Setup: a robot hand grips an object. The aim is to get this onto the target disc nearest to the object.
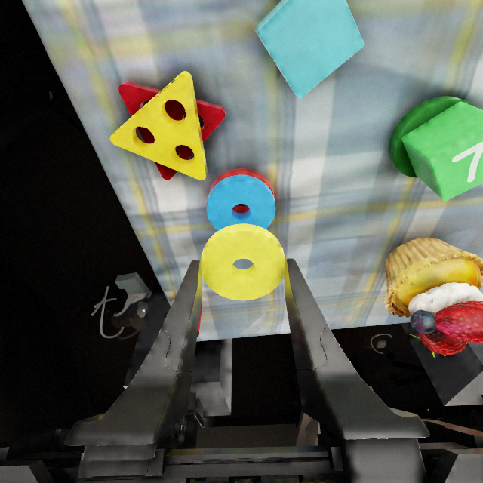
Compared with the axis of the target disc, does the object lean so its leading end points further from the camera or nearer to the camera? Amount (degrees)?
11 degrees further
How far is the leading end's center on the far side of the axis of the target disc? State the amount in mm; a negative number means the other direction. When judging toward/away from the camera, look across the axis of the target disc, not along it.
5.2
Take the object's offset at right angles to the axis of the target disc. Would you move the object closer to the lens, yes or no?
Yes
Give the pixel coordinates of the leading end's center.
(242, 260)
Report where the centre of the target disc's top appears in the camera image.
(241, 211)
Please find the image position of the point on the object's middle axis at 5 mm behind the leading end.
(243, 265)
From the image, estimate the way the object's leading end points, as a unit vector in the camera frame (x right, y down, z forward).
[-0.01, -0.50, 0.87]
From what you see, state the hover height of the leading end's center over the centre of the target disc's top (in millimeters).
38.3
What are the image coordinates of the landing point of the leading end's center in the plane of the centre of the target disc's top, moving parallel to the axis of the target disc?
(242, 218)
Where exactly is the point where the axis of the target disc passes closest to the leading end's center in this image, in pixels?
(241, 253)
